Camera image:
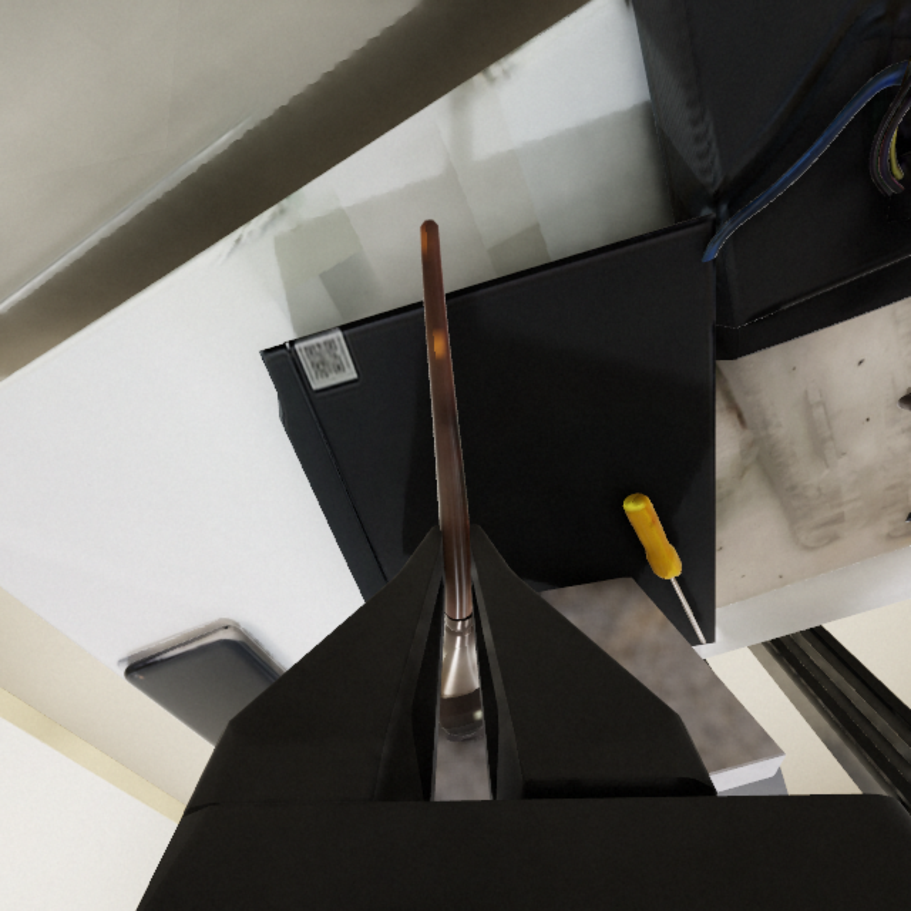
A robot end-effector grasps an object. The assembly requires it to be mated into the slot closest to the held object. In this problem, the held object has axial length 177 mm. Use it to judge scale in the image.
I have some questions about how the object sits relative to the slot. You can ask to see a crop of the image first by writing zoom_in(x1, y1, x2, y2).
zoom_in(350, 610, 570, 830)
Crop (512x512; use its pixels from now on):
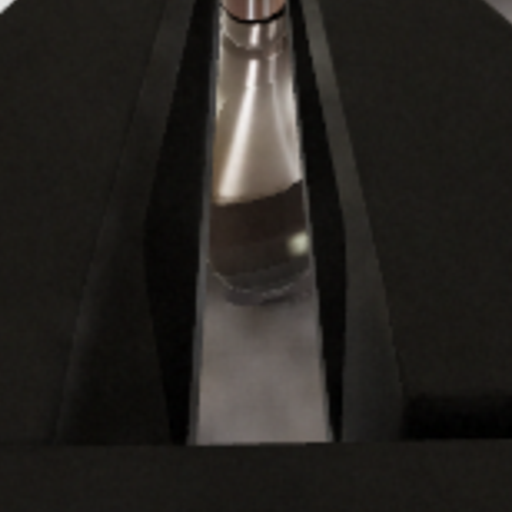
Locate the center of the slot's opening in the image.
x=284, y=280
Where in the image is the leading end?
x=275, y=288
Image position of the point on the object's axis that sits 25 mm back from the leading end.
x=269, y=198
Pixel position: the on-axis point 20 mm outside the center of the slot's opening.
x=283, y=209
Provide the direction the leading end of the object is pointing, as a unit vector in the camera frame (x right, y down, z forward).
[0.05, 0.90, 0.43]
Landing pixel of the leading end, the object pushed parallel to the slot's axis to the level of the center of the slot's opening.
x=276, y=303
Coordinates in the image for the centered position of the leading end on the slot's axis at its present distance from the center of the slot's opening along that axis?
x=284, y=265
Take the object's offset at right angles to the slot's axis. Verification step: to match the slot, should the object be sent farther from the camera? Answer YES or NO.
YES
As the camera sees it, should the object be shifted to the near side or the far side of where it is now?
the far side
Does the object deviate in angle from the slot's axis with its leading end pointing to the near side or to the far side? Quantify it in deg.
1 degree to the far side
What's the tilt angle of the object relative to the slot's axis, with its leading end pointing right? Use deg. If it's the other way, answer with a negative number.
2
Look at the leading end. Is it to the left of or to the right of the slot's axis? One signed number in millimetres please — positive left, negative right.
1.5
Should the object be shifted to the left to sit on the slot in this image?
No
